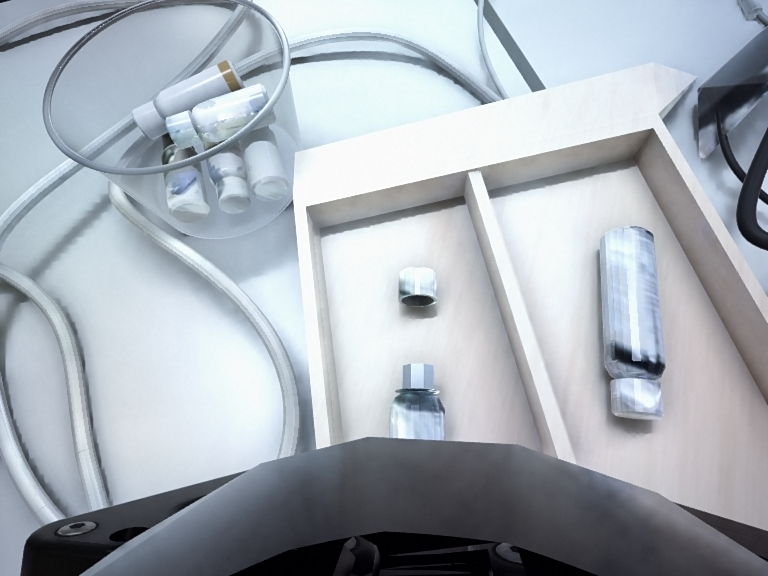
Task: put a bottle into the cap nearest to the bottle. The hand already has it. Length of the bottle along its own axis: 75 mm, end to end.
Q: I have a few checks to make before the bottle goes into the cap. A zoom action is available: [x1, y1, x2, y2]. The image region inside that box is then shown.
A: [280, 250, 500, 470]
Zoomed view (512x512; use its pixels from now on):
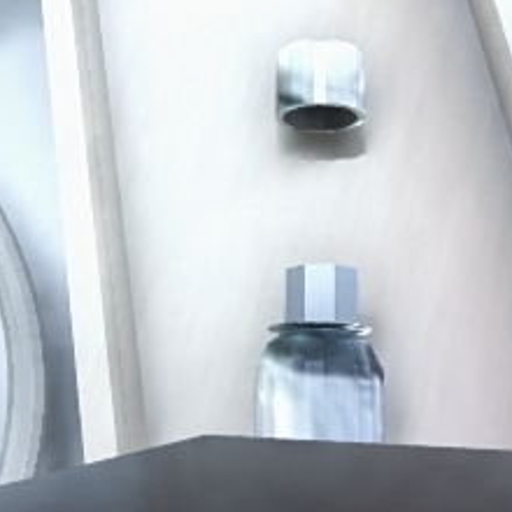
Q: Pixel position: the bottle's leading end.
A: (322, 272)
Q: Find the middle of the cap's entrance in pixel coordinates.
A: (320, 118)
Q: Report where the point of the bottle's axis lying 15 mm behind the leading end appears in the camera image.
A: (322, 359)
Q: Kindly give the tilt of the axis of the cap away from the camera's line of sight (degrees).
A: 71
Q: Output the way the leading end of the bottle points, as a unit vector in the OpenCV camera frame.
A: [0.02, -0.92, 0.38]
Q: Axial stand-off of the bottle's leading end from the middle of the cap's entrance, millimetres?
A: 31.8 mm
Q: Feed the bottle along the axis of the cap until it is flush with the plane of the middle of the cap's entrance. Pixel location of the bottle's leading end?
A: (321, 101)
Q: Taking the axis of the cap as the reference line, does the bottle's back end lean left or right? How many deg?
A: 0°
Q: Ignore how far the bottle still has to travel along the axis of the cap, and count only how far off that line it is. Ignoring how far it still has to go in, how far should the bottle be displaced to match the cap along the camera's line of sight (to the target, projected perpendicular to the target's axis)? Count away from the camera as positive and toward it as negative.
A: +9.0 mm
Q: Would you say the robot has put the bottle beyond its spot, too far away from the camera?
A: No
